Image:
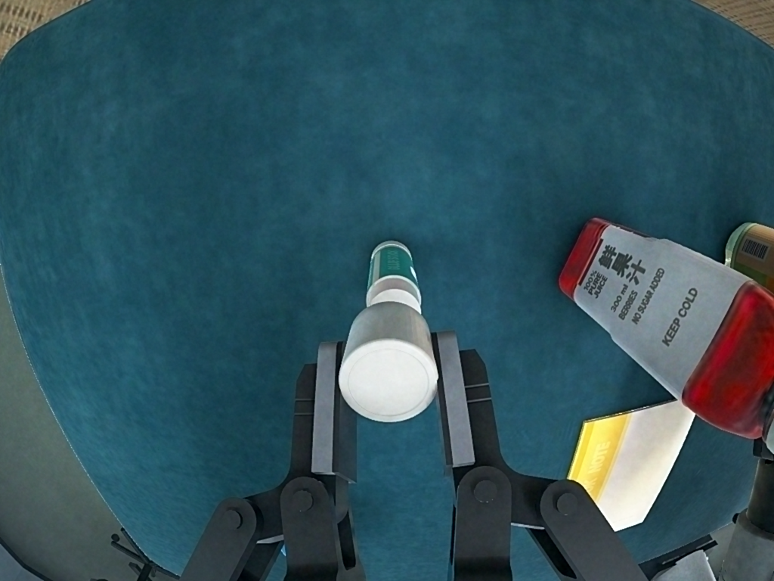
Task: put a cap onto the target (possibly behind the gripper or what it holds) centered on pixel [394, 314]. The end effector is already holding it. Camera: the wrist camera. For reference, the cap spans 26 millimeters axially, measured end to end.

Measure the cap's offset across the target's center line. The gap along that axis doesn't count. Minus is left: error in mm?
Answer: -2 mm
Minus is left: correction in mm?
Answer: 2 mm
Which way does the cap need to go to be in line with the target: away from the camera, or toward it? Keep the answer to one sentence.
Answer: It needs to go away from the camera.
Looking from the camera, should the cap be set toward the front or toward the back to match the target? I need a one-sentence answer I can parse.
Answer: It should be set toward the back.
